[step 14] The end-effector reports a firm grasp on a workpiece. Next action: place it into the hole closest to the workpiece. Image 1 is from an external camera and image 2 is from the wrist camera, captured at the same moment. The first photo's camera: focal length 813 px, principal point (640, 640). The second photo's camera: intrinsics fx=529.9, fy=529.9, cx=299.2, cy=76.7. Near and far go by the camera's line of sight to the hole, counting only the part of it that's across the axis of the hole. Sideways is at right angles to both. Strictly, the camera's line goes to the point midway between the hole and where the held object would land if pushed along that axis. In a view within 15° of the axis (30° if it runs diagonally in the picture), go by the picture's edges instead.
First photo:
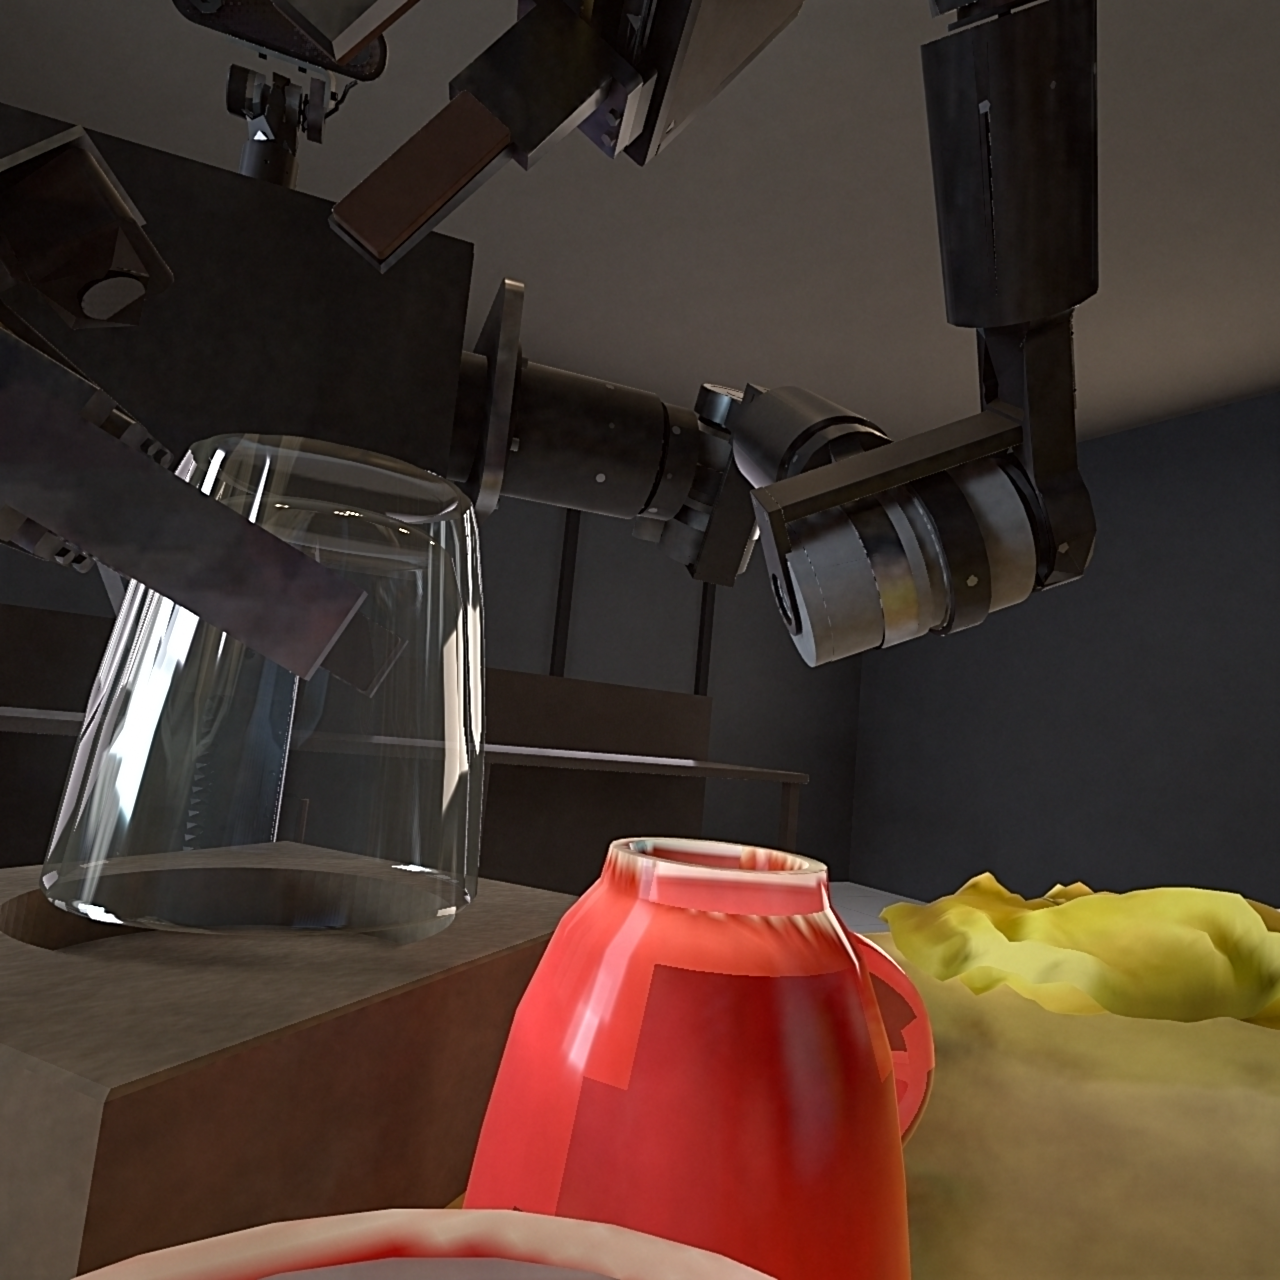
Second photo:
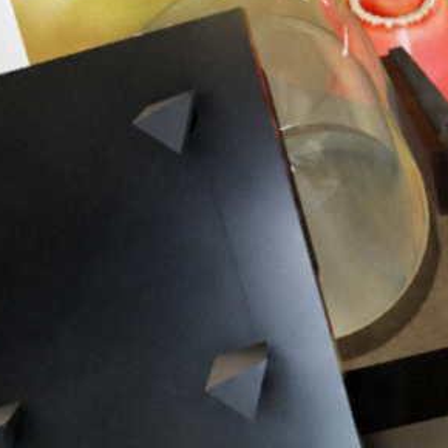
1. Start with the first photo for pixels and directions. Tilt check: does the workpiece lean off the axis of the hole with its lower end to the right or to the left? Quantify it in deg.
0°
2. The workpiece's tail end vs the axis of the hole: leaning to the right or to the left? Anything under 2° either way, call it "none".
none
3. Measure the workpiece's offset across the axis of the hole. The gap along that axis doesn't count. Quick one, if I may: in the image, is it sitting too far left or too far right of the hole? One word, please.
right
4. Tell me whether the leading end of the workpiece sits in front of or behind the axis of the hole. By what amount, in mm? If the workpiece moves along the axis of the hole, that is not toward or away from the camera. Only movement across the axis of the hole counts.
Behind, 0.5 mm
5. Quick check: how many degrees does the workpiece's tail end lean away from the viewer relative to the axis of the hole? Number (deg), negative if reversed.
+1
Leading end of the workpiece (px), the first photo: (277, 888)
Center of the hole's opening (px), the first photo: (248, 905)
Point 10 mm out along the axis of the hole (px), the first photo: (256, 850)
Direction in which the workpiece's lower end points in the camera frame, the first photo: [-0.10, 0.99, -0.13]
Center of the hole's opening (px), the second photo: (318, 232)
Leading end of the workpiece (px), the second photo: (309, 216)
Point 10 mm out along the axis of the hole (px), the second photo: (312, 219)
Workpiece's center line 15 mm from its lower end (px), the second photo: (299, 196)
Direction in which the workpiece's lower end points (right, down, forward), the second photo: [0.21, 0.61, 0.76]
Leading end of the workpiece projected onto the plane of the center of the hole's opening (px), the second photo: (311, 220)
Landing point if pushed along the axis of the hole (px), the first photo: (275, 904)
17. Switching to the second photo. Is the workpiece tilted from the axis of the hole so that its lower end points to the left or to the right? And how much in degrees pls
Right, 1°
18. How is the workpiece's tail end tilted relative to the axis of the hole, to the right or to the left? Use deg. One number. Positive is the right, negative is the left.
-1
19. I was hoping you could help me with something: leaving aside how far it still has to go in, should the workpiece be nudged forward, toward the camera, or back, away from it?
forward
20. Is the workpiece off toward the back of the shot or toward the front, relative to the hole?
Toward the back
